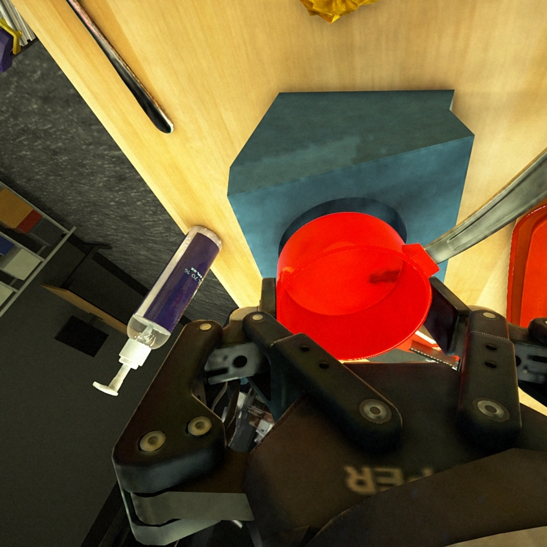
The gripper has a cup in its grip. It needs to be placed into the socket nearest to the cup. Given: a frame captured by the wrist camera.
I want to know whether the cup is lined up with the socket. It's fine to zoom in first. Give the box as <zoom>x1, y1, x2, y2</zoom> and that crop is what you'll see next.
<zoom>190, 160, 480, 450</zoom>
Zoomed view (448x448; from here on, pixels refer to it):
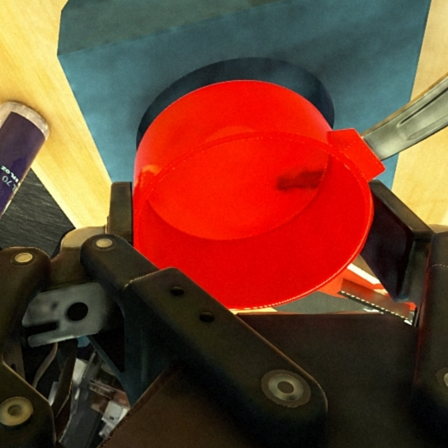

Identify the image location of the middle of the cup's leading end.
(231, 167)

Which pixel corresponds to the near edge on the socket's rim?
(214, 62)

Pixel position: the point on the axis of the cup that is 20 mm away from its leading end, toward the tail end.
(240, 202)

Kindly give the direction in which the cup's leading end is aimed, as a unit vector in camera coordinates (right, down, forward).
[0.02, -0.59, 0.81]

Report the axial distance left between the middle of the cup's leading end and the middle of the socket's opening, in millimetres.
14.1

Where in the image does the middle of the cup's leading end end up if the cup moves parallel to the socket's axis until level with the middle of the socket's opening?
(225, 140)

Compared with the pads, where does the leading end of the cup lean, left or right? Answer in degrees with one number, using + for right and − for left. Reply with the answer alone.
0

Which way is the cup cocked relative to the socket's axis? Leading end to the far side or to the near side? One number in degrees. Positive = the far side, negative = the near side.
+12

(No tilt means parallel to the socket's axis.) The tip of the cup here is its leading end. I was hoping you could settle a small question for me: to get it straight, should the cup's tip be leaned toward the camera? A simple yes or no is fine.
Yes

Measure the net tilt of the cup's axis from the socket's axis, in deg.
12
